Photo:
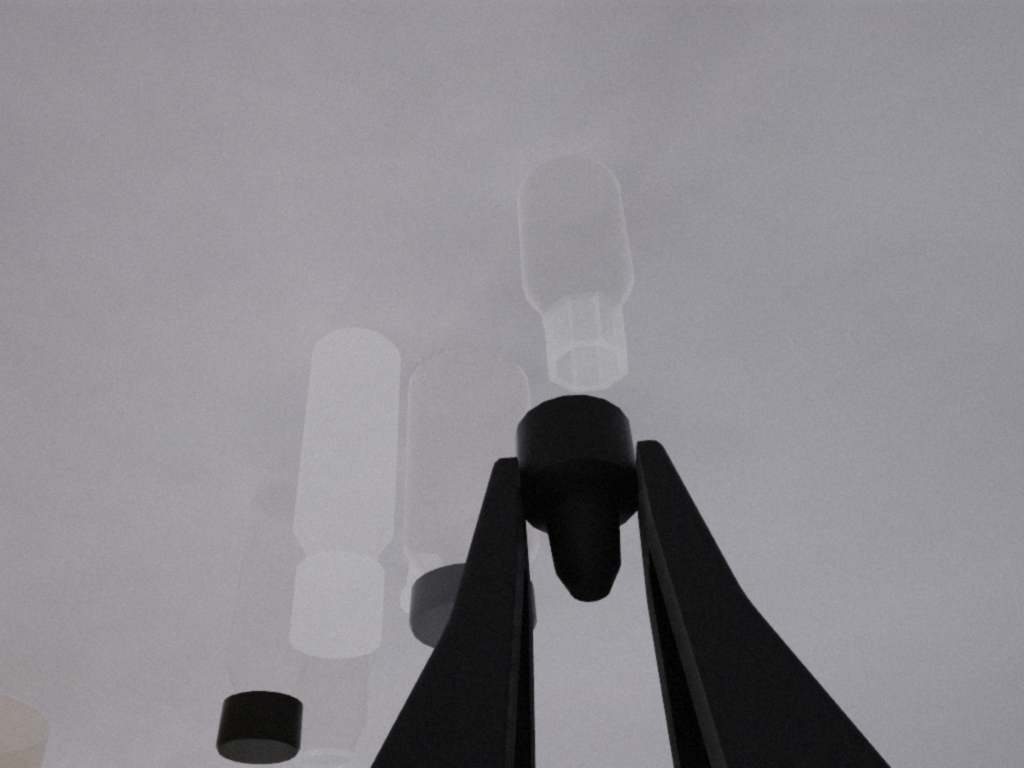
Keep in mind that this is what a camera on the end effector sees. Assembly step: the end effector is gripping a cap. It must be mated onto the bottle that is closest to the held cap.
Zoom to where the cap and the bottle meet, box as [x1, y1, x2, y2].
[360, 290, 820, 750]
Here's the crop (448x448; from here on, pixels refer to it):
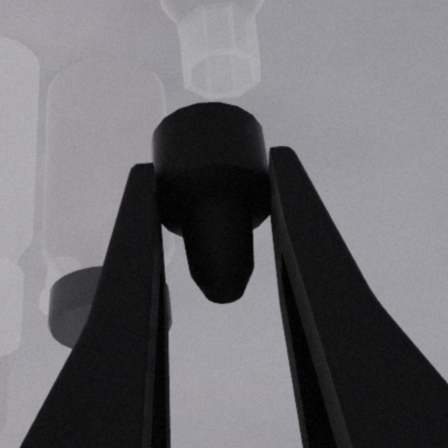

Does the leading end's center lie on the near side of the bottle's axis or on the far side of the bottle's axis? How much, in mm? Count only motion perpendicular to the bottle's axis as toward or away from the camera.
far side, 0.4 mm

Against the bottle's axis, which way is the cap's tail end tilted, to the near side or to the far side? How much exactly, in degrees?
near side, 8.2°
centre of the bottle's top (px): (221, 75)
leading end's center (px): (207, 141)
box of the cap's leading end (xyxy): [150, 101, 264, 179]
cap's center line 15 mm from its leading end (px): (214, 214)
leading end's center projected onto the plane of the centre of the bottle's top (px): (201, 78)
